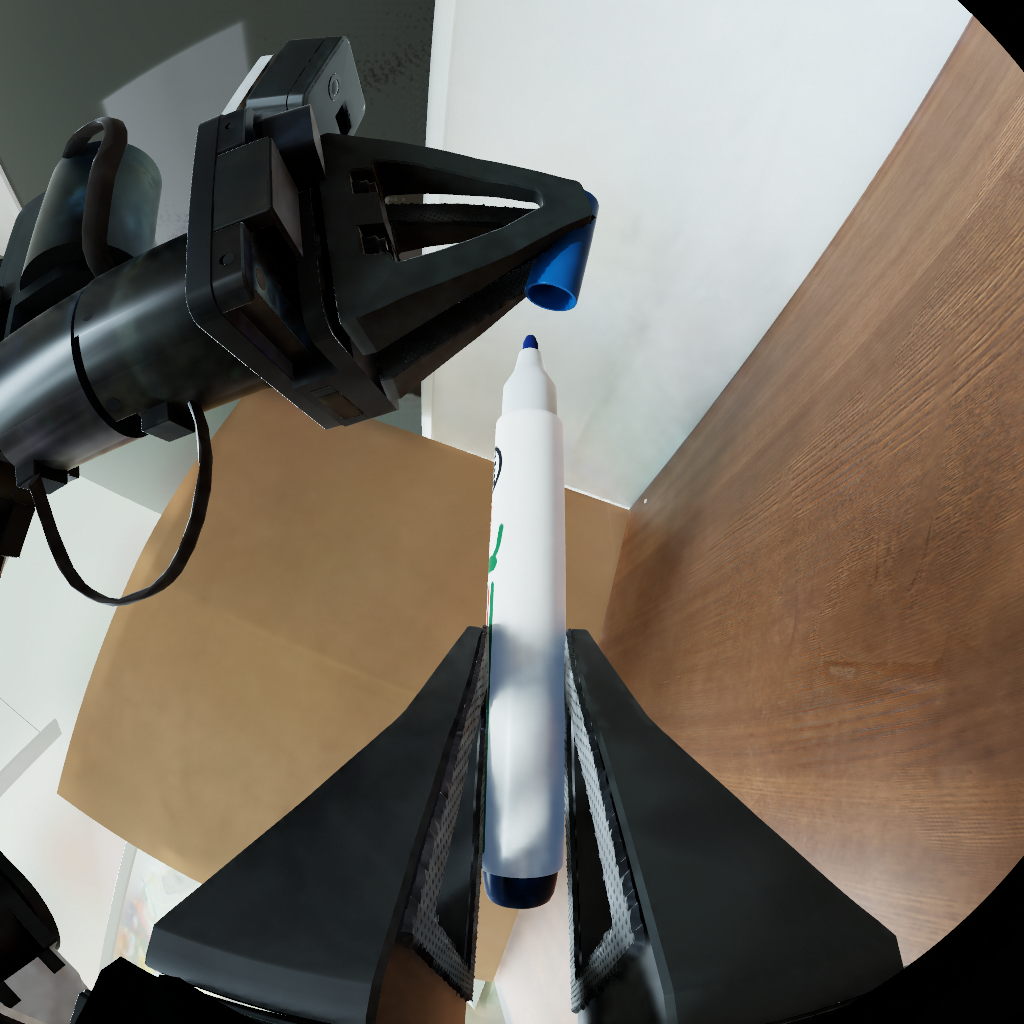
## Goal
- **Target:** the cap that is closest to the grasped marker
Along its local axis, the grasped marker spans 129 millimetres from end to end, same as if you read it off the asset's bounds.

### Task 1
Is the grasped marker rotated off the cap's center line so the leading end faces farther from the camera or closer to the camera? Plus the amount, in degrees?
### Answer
17° farther
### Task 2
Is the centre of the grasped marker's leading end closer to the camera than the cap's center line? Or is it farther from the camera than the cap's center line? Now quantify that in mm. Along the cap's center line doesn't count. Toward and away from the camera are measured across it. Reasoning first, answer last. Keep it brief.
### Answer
Leading end at (530, 335), cap at (550, 297)
Gap along the axis ≈ 17.6 mm
Pushed straight in, it lands at (545, 281)
Its miss has a component of 14.6 px closer to the camera
Scale that way ≈ 1.8 px/mm
Offset = 14.6 / 1.8 = 8.1 mm
Answer: 8.1 mm closer
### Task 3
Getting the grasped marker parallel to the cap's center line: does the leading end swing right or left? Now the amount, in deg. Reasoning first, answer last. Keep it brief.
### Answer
Leading end at (530, 335)
50 mm back along its center line: (528, 516)
If it were straight, that would be at (479, 523)
The difference has a component of 43.6 px right
At about 4.45 px/mm, that's 43.6 / 4.45 = 9.8 mm
Its tail end leans asin(9.8 / 50) = 11° that way, so its leading end points left
Answer: 11° right
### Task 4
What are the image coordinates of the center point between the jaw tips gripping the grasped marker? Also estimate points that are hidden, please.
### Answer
(527, 652)
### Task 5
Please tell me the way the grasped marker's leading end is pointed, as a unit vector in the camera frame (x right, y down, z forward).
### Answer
[0.03, -0.93, 0.37]
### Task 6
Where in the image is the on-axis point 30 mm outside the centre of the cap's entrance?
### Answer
(524, 391)
